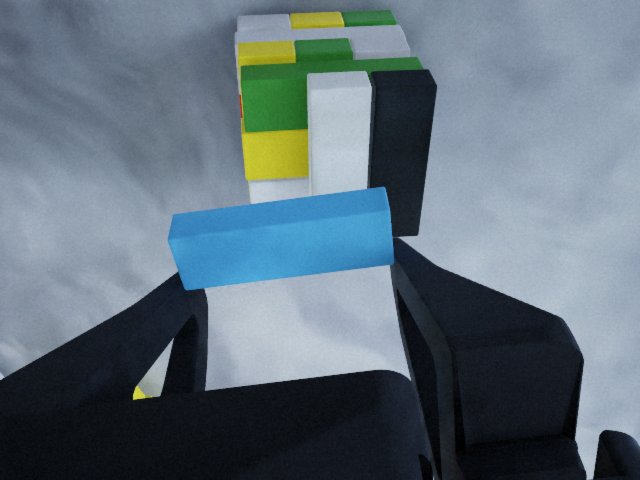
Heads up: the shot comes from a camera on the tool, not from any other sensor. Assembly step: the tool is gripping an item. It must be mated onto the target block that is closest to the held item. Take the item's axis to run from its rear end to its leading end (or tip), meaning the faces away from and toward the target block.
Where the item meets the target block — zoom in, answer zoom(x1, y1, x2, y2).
zoom(40, 0, 410, 370)
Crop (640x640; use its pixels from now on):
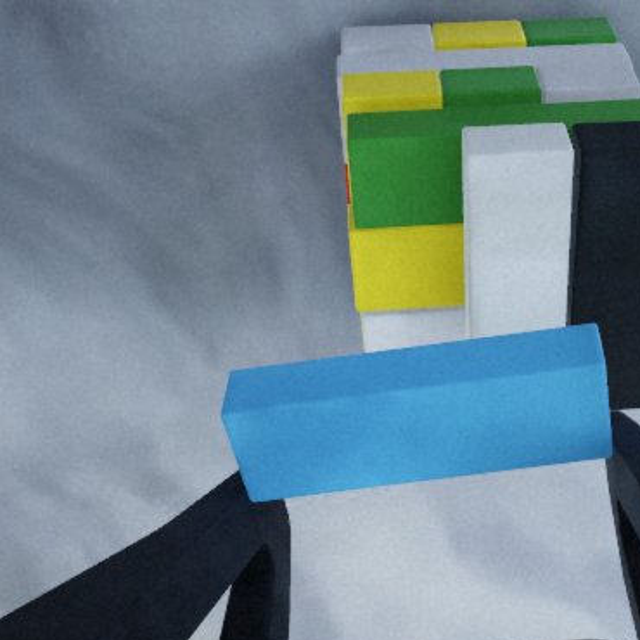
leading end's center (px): (421, 391)
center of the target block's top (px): (408, 270)
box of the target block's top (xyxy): [346, 223, 466, 315]
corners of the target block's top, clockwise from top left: (346, 230), (463, 223), (466, 307), (355, 315)
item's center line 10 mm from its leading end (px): (420, 436)
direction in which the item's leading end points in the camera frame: [-0.04, -0.62, 0.78]

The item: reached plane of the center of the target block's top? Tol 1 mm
no
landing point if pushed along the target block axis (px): (408, 247)

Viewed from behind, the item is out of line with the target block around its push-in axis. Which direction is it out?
Counterclockwise

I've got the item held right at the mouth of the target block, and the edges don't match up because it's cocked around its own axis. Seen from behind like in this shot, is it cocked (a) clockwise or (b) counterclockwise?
b

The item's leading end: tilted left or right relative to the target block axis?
right

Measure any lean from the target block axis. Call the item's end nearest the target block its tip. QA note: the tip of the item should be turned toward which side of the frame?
Left

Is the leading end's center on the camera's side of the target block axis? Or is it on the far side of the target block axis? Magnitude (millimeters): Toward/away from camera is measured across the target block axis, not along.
4.5 mm to the camera's side

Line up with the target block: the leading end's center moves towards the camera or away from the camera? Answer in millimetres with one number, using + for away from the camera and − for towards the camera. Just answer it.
+4.5
